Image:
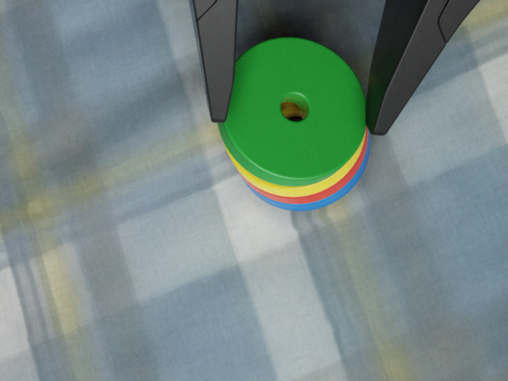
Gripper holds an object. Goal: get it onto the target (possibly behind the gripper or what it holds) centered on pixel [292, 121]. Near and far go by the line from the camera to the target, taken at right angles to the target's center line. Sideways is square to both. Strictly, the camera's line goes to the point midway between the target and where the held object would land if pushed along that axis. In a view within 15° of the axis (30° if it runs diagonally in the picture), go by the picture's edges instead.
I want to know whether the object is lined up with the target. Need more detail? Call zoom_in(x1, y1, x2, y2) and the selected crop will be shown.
zoom_in(180, 0, 490, 310)
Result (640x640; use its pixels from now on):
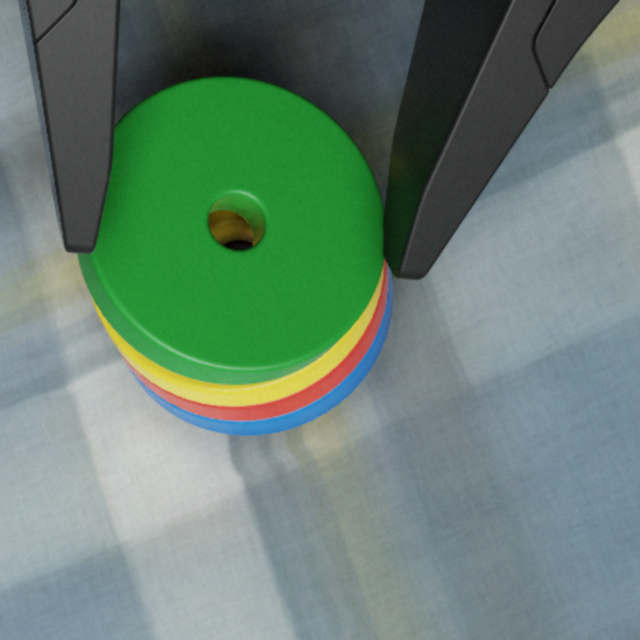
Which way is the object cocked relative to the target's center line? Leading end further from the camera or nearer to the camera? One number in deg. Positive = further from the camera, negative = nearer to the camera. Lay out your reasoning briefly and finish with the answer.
Leading end at (224, 238)
10 mm back along its center line: (241, 215)
If it were straight, that would be at (214, 214)
The difference has a component of 9.7 px nearer to the camera
At about 6.81 px/mm, that's 9.7 / 6.81 = 1.4 mm
Its top leans asin(1.4 / 10) = 8° that way, so its leading end points further from the camera
Answer: 8
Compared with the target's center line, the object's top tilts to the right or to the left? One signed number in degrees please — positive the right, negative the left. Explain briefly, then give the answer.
Leading end at (224, 238)
10 mm back along its center line: (241, 215)
If it were straight, that would be at (214, 214)
The difference has a component of 24.1 px to the right
At about 7.31 px/mm, that's 24.1 / 7.31 = 3.3 mm
Its top leans asin(3.3 / 10) = 19° that way, so its leading end points to the left
Answer: 19
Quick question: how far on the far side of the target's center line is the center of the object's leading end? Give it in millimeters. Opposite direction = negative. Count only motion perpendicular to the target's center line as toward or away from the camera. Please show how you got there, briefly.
Leading end at (224, 238), target at (231, 249)
Gap along the axis ≈ 12.2 mm
Pushed straight on, it lands at (235, 266)
Its miss has a component of 16.8 px nearer to the camera
Scale that way ≈ 6.5 px/mm
Offset = 16.8 / 6.5 = 2.6 mm
Answer: -2.6
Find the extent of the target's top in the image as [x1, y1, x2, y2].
[85, 110, 379, 392]
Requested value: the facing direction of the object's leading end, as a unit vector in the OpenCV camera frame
[-0.21, 0.26, 0.94]
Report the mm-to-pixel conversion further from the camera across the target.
6.5
